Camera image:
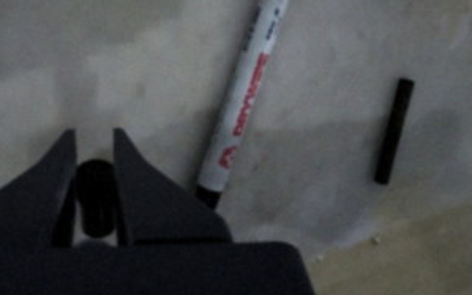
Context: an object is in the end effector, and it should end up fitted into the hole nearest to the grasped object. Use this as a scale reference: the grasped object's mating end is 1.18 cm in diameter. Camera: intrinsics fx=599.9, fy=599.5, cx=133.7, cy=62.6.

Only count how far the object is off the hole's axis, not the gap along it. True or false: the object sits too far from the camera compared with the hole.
False
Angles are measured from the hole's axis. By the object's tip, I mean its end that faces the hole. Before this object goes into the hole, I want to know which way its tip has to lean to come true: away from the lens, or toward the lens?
Toward the lens
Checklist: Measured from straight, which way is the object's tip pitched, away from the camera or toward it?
The tip is pitched 14° away from the camera.
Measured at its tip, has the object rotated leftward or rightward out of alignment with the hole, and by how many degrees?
Rightward, 8°
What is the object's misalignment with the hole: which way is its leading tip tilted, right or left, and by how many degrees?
Right, 8 degrees
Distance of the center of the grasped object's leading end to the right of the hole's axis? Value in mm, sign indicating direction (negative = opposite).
+0.3
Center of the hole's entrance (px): (94, 249)
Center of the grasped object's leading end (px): (98, 226)
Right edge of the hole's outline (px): (111, 251)
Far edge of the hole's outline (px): (95, 239)
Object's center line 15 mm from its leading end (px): (96, 192)
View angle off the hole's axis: 58°
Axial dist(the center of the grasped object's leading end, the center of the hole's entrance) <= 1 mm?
No
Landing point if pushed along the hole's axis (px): (94, 251)
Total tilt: 16°
